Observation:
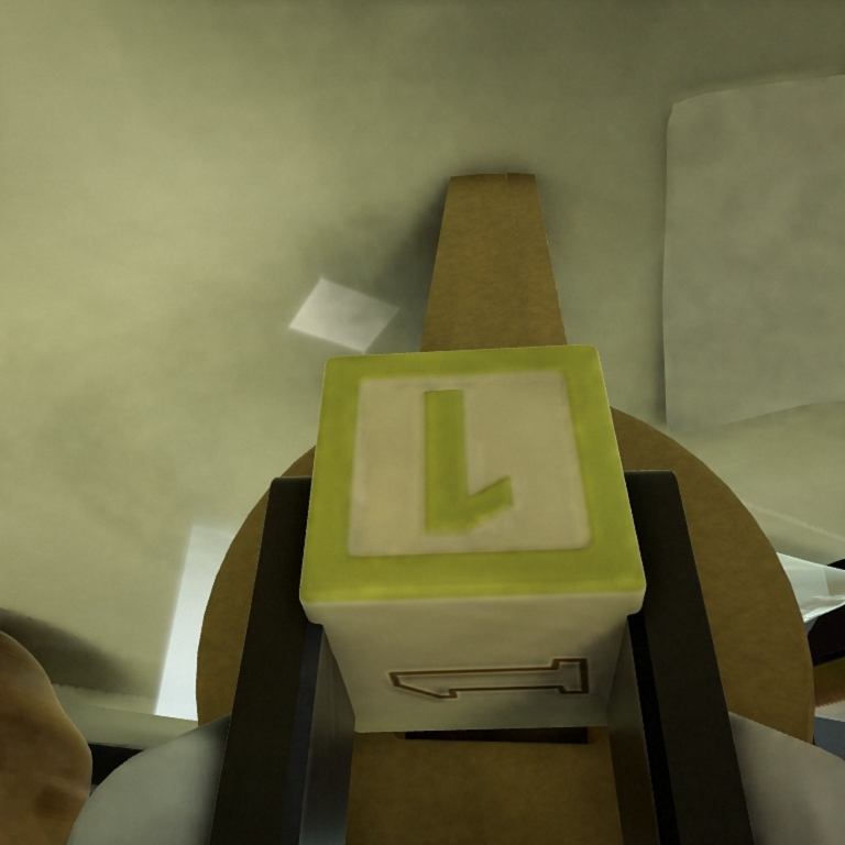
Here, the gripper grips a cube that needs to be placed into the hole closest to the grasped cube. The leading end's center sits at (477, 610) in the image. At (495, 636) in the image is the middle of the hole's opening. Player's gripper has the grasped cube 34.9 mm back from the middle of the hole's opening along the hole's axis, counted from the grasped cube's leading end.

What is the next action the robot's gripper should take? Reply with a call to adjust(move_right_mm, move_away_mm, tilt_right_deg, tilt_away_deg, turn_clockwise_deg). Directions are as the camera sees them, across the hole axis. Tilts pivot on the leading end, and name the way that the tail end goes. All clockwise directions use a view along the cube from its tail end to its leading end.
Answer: adjust(2.5, 7.2, 0, -11, 3)

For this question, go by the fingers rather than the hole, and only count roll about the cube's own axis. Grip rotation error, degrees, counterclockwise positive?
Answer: +2°

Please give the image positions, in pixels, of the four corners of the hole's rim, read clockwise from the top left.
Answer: (403, 542), (587, 543), (601, 744), (393, 739)

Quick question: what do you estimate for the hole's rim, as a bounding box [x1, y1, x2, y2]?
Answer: [393, 542, 601, 744]

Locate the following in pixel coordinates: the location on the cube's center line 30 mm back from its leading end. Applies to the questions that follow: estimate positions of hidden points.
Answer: (470, 451)

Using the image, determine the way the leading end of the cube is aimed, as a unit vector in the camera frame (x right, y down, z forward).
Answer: [0.07, 0.67, 0.74]

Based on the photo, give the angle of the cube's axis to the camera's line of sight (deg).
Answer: 29 deg

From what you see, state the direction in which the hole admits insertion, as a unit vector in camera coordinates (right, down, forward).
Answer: [0.07, 0.52, 0.85]

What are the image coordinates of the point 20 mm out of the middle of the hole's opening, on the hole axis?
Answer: (495, 594)

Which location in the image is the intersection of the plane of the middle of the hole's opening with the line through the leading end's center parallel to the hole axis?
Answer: (481, 681)

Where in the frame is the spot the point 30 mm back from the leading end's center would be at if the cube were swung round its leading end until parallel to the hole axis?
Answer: (471, 504)

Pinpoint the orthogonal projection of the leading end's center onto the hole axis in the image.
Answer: (495, 554)
